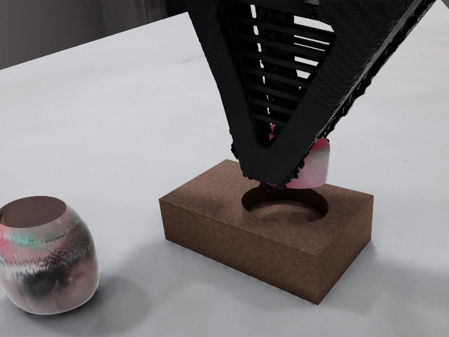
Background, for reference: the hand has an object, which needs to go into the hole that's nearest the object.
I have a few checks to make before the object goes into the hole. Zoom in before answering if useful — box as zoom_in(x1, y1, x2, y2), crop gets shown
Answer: zoom_in(180, 90, 370, 280)
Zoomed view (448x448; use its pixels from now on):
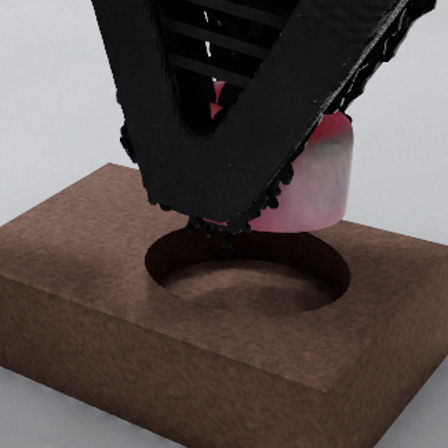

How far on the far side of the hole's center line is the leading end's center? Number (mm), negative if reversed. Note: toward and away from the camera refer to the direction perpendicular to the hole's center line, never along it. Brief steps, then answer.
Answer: Leading end at [244, 189], hole at [247, 263]
Gap along the axis ≈ 13.5 mm
Pushed straight in, it lands at [246, 261]
Its miss has a component of 1.2 px to the far side
Scale that way ≈ 2.98 px/mm
Offset = 1.2 / 2.98 = 0.4 mm
Answer: 0.4

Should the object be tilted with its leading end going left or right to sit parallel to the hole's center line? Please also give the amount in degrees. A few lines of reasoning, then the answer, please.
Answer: Leading end at [244, 189]
10 mm back along its center line: [248, 132]
If it were straight, that would be at [242, 133]
The difference has a component of 5.8 px right
At about 6.37 px/mm, that's 5.8 / 6.37 = 0.9 mm
Its top leans asin(0.9 / 10) = 5° that way, so its leading end points left
Answer: 5° right

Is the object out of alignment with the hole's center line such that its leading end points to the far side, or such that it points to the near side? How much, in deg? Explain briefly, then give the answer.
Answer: If it were straight, the object would be seen about 64° from end-on
It's seen about 66° from end-on
Its top leans 66 - 64 = 2° to the far side, so its leading end points to the near side
Answer: 2° to the near side

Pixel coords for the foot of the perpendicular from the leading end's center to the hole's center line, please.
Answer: [244, 191]
